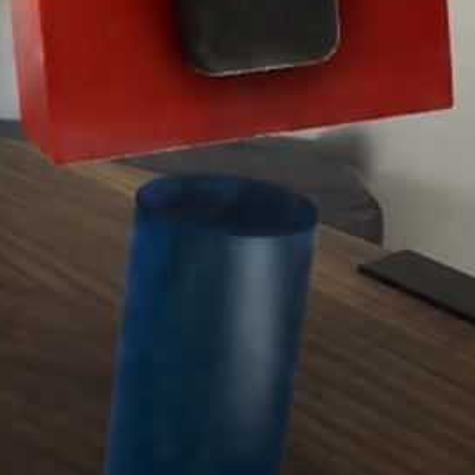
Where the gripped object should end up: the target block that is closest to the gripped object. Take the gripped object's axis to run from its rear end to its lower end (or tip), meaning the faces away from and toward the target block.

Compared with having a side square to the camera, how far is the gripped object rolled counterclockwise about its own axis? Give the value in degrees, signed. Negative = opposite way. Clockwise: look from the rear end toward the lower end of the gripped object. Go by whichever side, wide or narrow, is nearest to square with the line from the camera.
20
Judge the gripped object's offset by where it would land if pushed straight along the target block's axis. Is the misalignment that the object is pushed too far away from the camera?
No
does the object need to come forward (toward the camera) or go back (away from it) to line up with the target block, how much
back, 3.8 mm
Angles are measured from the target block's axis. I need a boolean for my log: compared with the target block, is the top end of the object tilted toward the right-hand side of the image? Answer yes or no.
no
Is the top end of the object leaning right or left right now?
Left
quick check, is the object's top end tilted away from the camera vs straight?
yes
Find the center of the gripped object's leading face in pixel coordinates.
[235, 122]
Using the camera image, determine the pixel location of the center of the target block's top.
[228, 201]
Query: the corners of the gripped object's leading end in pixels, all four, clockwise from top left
[21, 135], [363, 90], [455, 109], [54, 168]
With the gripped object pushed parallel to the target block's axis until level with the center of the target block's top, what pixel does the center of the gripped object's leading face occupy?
[224, 208]
